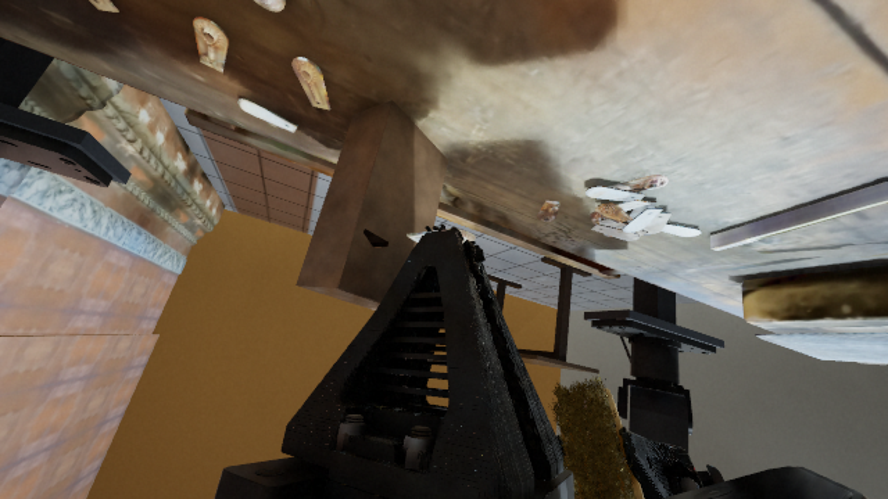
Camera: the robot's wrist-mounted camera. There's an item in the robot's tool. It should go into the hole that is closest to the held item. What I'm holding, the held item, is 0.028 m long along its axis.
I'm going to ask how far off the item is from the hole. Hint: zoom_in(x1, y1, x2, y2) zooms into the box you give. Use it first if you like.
zoom_in(330, 150, 500, 320)
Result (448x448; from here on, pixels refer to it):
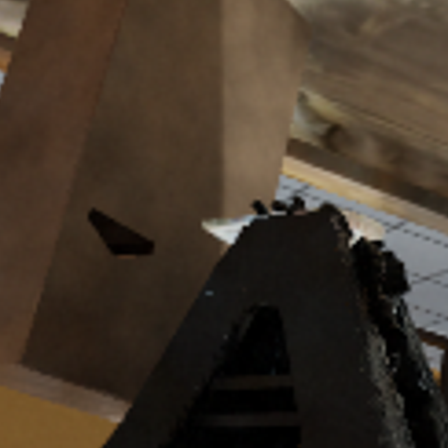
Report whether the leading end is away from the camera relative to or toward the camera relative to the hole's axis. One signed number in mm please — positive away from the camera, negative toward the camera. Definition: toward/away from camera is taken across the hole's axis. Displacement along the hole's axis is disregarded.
8.6
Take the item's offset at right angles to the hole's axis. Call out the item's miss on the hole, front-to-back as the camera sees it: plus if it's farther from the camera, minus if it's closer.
+8.6 mm
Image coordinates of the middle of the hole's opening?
[120, 240]
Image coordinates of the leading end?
[218, 234]
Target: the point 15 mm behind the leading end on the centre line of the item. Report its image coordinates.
[299, 231]
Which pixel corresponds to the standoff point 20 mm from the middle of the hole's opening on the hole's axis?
[221, 235]
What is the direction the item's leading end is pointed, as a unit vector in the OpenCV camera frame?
[-0.83, 0.02, 0.56]
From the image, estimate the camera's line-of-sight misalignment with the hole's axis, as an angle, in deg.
44°
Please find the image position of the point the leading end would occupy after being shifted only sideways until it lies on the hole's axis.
[181, 237]
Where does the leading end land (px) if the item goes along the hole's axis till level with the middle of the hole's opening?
[159, 237]
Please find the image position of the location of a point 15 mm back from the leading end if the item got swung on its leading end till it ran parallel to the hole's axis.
[298, 230]
